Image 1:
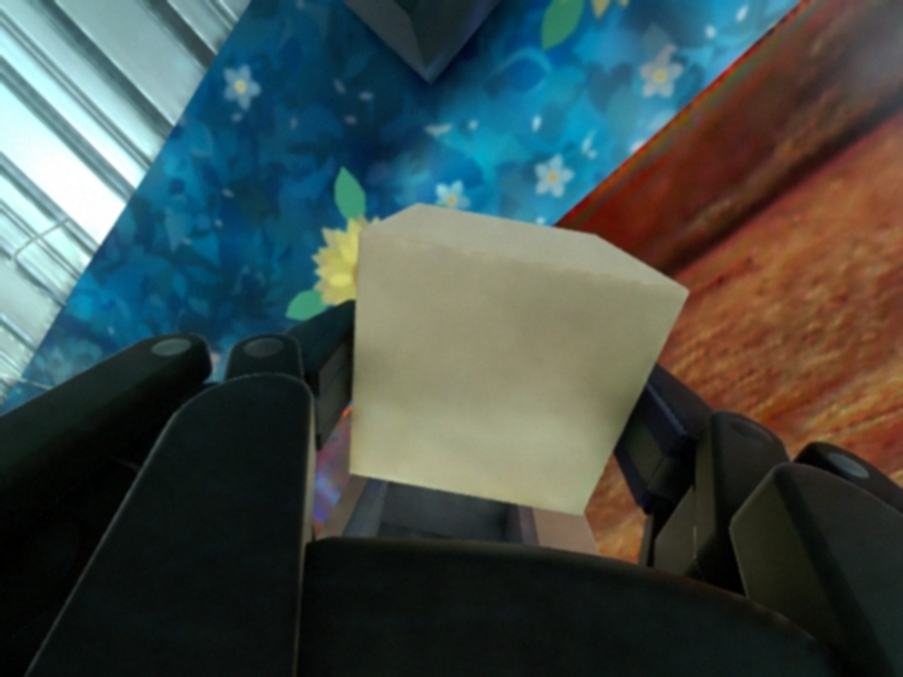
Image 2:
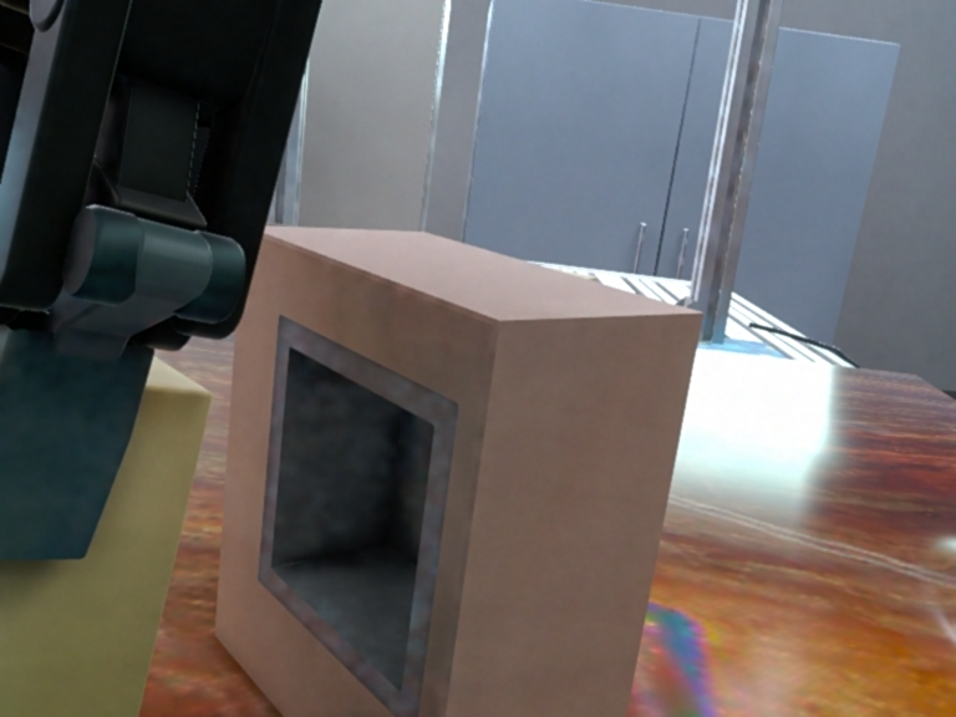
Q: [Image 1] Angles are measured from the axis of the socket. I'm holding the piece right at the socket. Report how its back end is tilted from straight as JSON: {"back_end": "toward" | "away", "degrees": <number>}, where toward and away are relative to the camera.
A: {"back_end": "toward", "degrees": 11}
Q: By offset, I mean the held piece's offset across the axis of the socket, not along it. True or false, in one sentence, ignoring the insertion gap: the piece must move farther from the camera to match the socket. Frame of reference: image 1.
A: True, it must move farther from the camera.
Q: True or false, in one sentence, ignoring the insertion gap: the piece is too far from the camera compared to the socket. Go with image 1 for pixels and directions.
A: False, it is not too far from the camera.
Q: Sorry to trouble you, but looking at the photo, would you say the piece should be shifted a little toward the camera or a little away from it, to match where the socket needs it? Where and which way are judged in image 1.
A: away
